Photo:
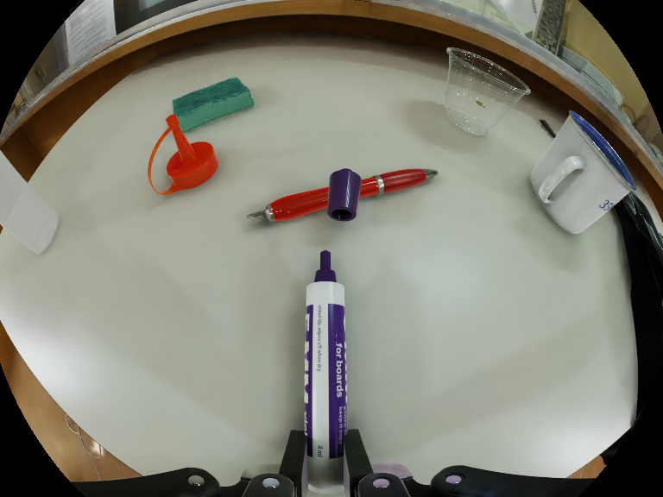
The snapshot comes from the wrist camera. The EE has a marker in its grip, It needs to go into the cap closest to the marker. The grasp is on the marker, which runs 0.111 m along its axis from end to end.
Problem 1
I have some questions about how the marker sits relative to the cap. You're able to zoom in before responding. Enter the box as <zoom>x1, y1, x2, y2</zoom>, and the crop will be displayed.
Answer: <zoom>230, 140, 400, 310</zoom>
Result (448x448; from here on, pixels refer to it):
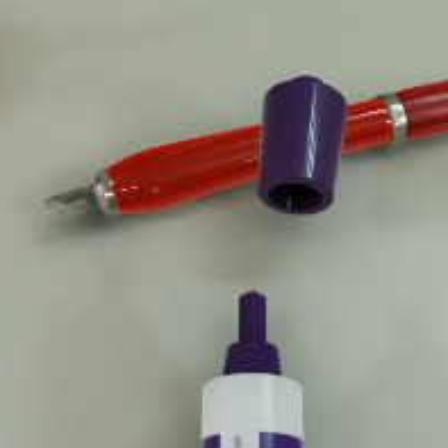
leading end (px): (252, 289)
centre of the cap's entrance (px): (295, 197)
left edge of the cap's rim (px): (267, 194)
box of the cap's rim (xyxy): [267, 183, 323, 210]
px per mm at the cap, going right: 5.0

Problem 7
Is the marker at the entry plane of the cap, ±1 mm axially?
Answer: no
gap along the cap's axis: 22.0 mm
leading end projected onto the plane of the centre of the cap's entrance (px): (266, 186)

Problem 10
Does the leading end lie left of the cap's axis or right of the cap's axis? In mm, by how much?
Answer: left, 6.0 mm

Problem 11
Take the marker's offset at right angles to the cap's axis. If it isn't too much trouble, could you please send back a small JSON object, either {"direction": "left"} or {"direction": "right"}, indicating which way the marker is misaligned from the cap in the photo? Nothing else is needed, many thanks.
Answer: {"direction": "left"}

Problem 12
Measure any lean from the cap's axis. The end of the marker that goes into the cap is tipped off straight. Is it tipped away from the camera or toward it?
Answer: away

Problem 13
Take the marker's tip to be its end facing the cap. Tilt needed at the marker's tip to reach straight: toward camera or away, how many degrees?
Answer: Toward, 6°

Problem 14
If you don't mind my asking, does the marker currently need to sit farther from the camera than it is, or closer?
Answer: farther

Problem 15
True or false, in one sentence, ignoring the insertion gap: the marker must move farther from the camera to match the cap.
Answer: True, it must move farther from the camera.
